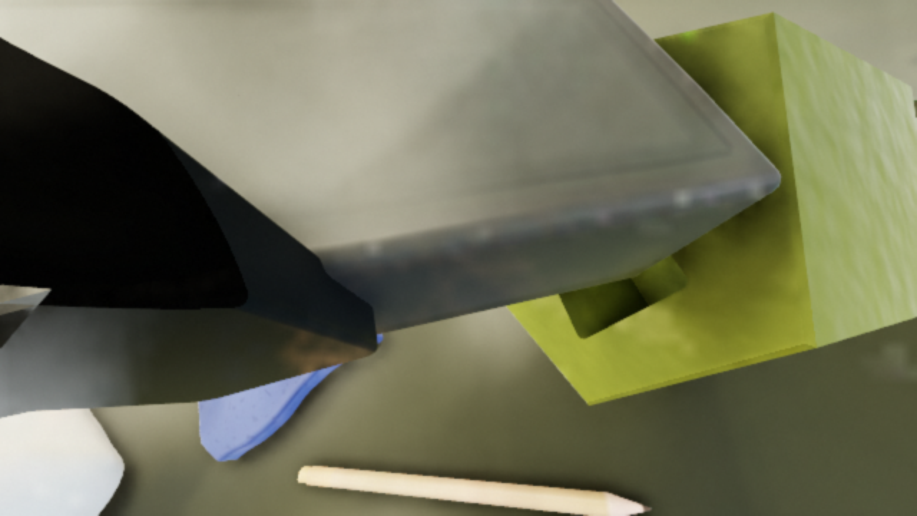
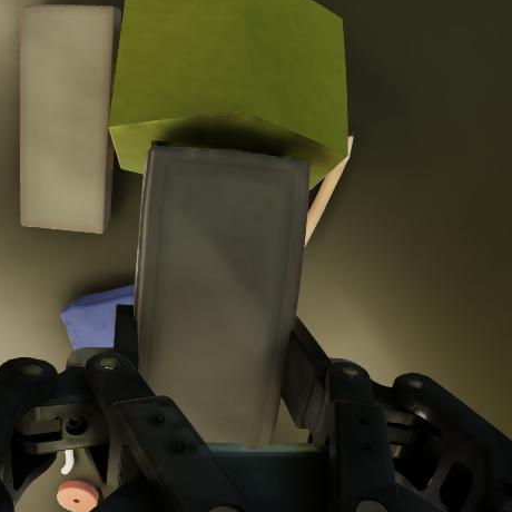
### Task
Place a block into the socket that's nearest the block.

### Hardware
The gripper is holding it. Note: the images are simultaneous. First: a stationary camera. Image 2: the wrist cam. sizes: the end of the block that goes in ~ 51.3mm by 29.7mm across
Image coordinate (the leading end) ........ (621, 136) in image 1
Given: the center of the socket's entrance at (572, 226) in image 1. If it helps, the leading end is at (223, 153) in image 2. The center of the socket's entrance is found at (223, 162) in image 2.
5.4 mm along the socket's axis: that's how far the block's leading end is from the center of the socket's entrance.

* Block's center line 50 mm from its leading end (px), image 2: (210, 305)
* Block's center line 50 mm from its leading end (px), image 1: (363, 166)
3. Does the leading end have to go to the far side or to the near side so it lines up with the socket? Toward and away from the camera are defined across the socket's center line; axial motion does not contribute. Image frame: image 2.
Far side
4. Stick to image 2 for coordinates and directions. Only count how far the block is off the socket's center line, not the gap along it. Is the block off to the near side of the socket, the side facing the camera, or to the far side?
near
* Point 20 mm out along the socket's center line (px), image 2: (219, 213)
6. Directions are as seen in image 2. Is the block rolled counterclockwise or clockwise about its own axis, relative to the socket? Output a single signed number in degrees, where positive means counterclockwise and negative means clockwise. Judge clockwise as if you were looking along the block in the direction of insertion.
-6
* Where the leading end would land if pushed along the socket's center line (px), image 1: (640, 139)
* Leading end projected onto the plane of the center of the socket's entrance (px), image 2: (224, 138)
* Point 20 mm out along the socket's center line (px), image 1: (508, 225)
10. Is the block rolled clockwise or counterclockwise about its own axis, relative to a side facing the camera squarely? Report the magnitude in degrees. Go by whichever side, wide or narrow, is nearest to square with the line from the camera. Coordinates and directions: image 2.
Clockwise, 11°
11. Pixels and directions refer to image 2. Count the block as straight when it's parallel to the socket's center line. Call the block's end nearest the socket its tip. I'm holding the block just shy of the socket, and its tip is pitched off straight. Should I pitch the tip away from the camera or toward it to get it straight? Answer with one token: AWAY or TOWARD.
AWAY
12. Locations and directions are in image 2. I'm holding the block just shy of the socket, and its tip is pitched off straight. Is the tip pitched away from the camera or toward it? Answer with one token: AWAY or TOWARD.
TOWARD
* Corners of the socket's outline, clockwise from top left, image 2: (150, 139), (303, 158), (282, 182), (153, 167)
